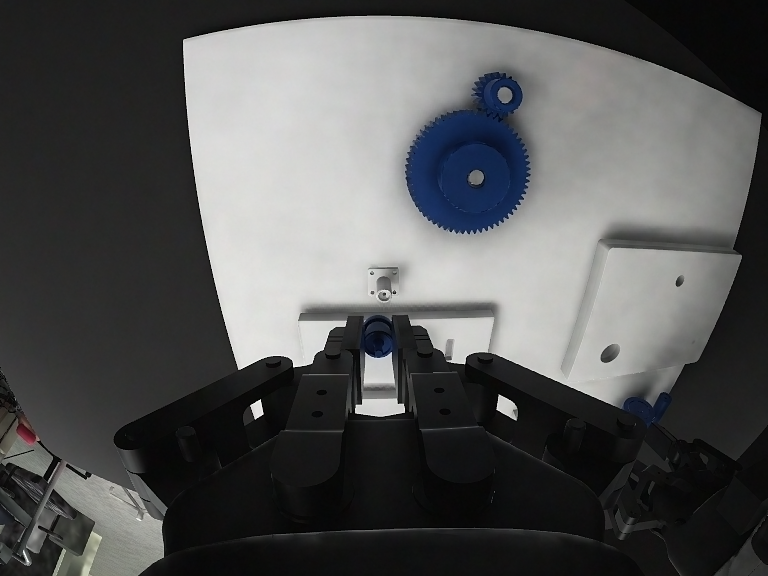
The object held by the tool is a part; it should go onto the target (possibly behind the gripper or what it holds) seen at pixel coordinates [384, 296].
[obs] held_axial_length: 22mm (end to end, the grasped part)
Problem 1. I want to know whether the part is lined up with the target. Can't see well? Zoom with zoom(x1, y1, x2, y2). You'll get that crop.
zoom(340, 270, 460, 390)
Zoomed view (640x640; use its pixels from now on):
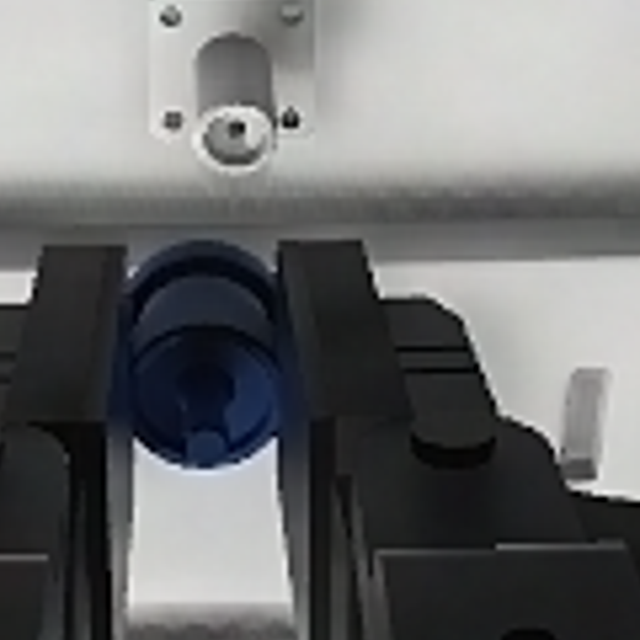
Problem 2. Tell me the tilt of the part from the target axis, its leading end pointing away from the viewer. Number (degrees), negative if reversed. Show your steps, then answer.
If it were straight, the part would be seen about 36° from end-on
It's seen about 27° from end-on
Its rear end leans 36 - 27 = 9° toward the viewer, so its leading end points away from the viewer
=> 9
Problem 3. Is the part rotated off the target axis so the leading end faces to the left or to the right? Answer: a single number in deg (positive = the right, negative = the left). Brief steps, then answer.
Leading end at (202,313)
20 mm back along its center line: (205,430)
If it were straight, that would be at (207,462)
The difference has a component of 0.1 px to the left
At about 12.92 px/mm, that's 0.1 / 12.92 = 0.0 mm
Its rear end leans asin(0.0 / 20) = 0° that way
=> 0
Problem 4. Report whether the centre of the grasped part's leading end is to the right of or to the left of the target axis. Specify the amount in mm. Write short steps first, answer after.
Leading end at (202,313), target at (236,139)
Gap along the axis ≈ 28.0 mm
Pushed straight on, it lands at (198,147)
Its miss has a component of 38.6 px to the left
Scale that way ≈ 10.18 px/mm
Offset = 38.6 / 10.18 = 3.8 mm
=> Left, 3.8 mm
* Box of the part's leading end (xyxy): [118, 237, 286, 386]
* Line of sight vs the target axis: 31 degrees
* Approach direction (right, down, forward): [-0.03, -0.49, 0.87]
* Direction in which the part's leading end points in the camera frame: [-0.02, -0.35, 0.94]
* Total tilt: 9 degrees
